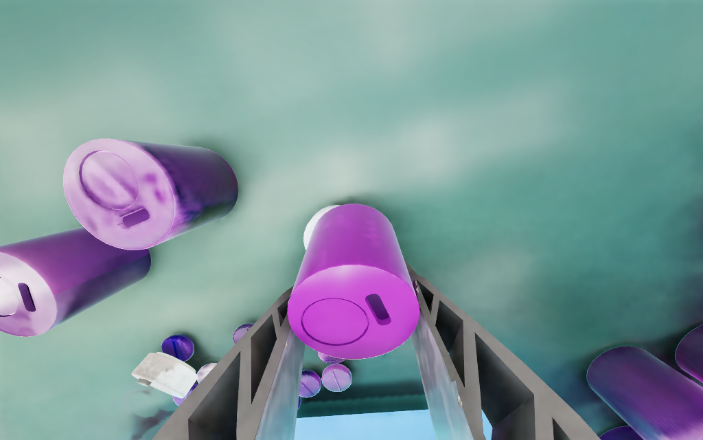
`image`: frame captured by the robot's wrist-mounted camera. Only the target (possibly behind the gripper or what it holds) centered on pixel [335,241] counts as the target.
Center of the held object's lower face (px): [353, 242]
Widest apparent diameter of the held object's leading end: 83 px
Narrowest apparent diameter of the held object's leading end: 72 px
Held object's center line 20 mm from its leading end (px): [353, 284]
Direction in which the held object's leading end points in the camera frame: [0.01, -0.43, 0.90]
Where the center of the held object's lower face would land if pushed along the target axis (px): [353, 237]
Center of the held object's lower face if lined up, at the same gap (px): [334, 245]
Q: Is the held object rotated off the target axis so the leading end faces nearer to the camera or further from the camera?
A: Nearer
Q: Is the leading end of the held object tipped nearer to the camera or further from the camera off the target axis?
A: Nearer
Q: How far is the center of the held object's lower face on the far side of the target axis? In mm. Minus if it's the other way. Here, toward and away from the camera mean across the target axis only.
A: -2
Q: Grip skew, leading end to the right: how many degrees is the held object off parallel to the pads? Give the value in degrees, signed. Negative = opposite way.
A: 1
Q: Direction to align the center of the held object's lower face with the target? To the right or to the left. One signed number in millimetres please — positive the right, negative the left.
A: -6
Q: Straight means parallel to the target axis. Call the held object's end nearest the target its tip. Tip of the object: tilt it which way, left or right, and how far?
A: 3° to the right
